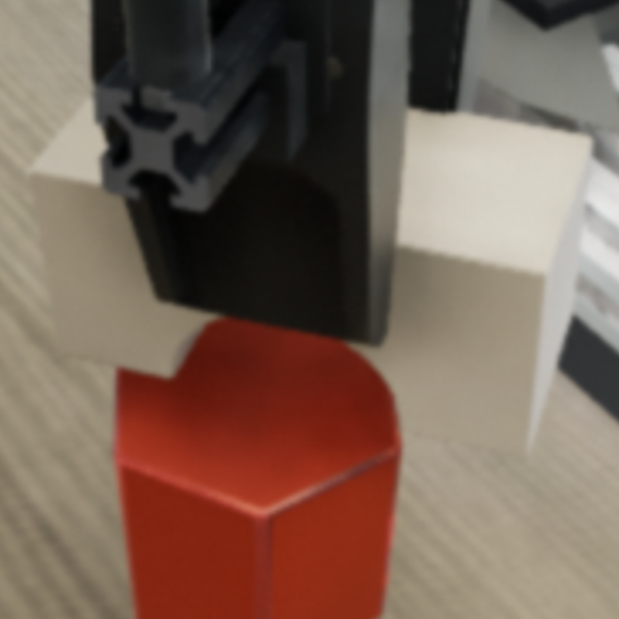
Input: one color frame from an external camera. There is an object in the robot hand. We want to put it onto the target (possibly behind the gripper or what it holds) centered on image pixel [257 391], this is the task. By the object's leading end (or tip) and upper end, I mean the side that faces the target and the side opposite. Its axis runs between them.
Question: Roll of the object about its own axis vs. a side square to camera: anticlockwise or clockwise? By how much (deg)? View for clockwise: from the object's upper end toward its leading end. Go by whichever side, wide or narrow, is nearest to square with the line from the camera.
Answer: 18° clockwise
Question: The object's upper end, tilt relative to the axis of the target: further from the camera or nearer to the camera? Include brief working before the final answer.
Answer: If it were straight, the object would be seen about 46° from end-on
It's seen about 50° from end-on
Its upper end leans 50 - 46 = 4° further from the camera, so its leading end points nearer to the camera
Answer: further
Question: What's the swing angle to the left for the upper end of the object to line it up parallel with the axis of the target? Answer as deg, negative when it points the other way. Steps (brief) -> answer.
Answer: Leading end at [320, 336]
10 mm back along its center line: [321, 276]
If it were straight, that would be at [322, 281]
The difference has a component of 1.7 px to the left
At about 7.74 px/mm, that's 1.7 / 7.74 = 0.2 mm
Its upper end leans asin(0.2 / 10) = 1° that way, so its leading end points to the right
Answer: -1
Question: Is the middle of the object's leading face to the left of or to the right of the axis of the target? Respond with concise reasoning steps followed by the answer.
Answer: Leading end at [320, 336], target at [257, 391]
Gap along the axis ≈ 10.2 mm
Pushed straight on, it lands at [318, 388]
Its miss has a component of 61.3 px to the right
Scale that way ≈ 7.19 px/mm
Offset = 61.3 / 7.19 = 8.5 mm
Answer: right
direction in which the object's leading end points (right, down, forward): [-0.04, 0.70, 0.71]
